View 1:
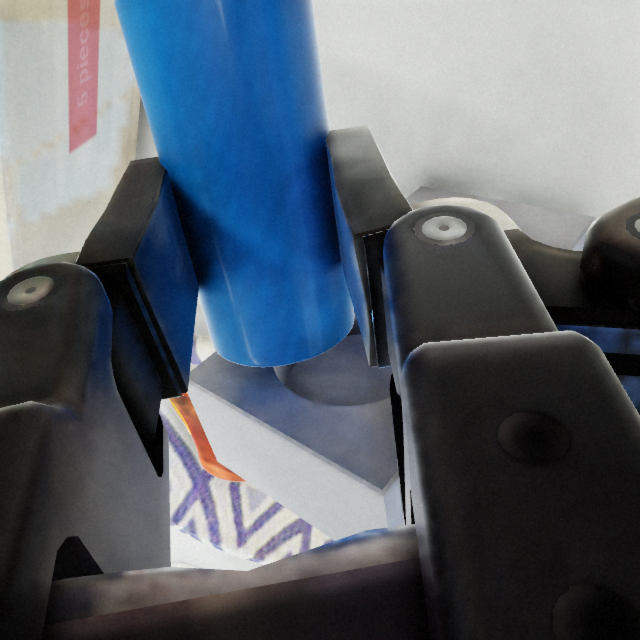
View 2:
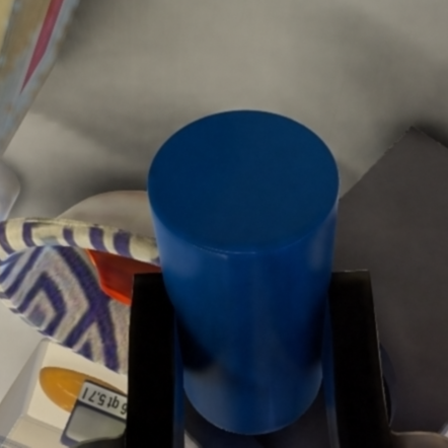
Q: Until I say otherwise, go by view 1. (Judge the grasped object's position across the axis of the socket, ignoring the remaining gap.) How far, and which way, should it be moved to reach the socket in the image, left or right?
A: 13 mm right

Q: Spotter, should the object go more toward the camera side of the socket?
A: Yes

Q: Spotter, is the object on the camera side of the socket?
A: No

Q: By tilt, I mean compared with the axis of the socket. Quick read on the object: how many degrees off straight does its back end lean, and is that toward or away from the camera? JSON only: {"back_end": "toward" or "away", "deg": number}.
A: {"back_end": "away", "deg": 9}

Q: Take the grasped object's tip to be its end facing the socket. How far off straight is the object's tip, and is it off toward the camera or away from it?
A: 9°, toward the camera

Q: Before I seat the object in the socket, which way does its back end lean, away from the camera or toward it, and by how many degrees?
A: Away from the camera, by 9 degrees.
